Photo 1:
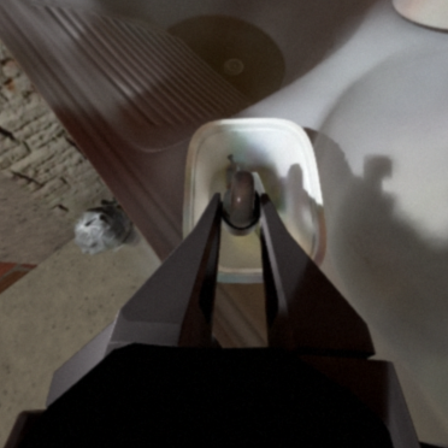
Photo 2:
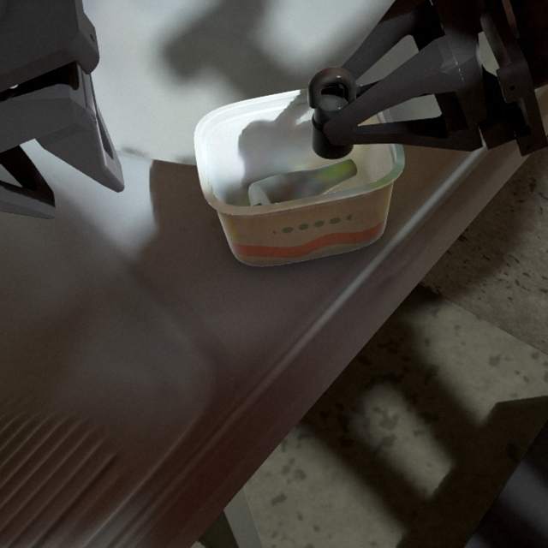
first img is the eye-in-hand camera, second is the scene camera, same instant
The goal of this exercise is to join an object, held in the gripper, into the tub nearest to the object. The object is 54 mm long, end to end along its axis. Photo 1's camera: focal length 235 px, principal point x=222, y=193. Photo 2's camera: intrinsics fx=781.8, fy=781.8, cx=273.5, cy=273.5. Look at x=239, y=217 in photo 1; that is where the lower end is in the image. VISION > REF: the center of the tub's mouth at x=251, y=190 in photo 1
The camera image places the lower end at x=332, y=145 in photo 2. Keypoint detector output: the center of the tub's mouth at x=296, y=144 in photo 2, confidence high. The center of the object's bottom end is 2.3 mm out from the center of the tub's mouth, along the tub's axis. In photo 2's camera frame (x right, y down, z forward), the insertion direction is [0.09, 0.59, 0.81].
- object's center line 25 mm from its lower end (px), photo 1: x=241, y=206
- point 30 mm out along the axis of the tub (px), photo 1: x=256, y=170
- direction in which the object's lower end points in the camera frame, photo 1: [0.04, 0.33, 0.94]
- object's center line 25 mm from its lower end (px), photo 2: x=332, y=112
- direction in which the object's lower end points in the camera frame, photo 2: [0.07, 0.58, 0.81]
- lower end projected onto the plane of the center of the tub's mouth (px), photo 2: x=333, y=148
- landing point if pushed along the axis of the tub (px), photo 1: x=239, y=218
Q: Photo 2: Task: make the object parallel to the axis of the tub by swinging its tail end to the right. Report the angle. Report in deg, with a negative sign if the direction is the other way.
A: -1
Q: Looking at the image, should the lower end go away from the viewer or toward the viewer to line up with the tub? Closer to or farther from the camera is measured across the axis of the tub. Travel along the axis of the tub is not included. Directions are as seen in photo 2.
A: away
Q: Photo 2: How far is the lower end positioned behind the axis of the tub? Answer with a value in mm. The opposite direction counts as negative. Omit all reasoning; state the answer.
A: -5.4
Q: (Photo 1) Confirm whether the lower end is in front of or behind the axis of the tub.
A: in front
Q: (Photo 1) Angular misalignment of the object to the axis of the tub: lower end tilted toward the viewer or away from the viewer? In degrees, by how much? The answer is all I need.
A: 1° away
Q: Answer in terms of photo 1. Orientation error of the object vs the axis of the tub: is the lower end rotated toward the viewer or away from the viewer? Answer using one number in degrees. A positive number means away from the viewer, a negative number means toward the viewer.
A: 1
